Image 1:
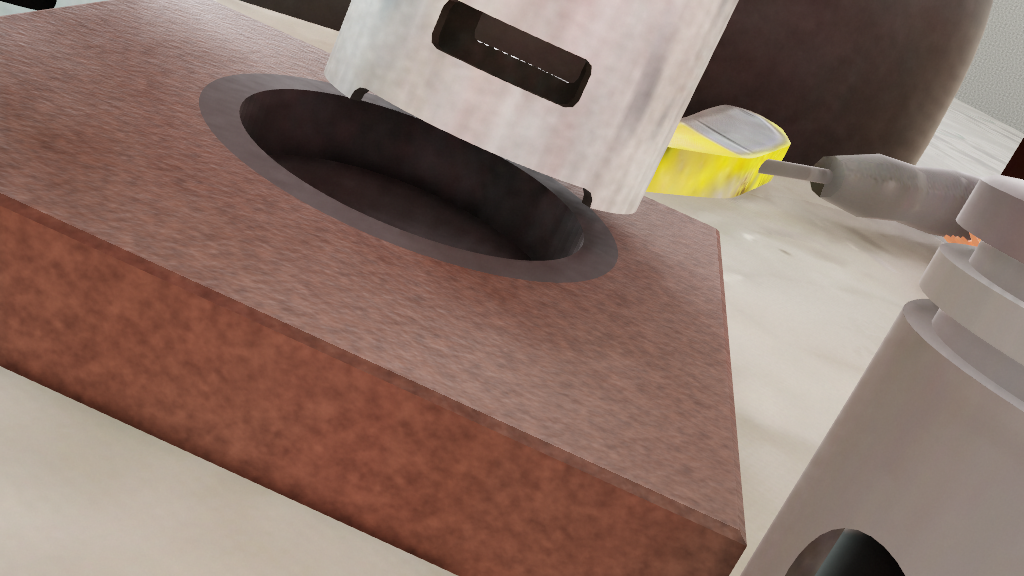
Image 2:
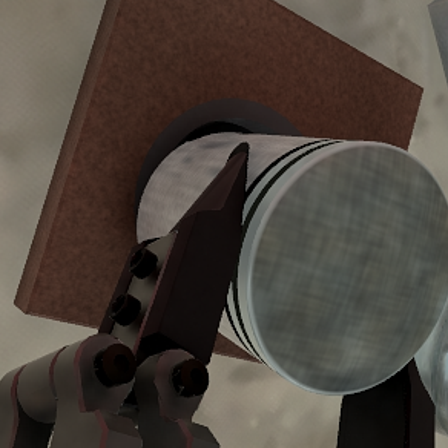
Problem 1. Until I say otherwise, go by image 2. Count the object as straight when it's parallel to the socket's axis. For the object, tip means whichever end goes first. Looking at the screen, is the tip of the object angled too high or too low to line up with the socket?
Too high
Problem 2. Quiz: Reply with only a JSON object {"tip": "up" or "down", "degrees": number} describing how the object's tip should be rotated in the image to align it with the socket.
{"tip": "down", "degrees": 6.1}
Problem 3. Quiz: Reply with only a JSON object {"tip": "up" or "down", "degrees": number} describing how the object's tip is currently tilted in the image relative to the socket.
{"tip": "up", "degrees": 6.1}
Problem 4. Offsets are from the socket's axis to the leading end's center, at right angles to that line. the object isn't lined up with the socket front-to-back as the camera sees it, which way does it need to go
back, away from the camera
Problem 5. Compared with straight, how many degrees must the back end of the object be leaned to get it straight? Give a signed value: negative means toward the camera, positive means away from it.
+1.9°
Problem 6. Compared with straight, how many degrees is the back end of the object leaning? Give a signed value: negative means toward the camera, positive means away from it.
-1.9°
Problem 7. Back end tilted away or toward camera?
toward
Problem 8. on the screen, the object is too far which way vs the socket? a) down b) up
a
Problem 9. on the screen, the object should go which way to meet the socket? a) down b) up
b
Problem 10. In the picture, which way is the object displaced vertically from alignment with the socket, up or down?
Down
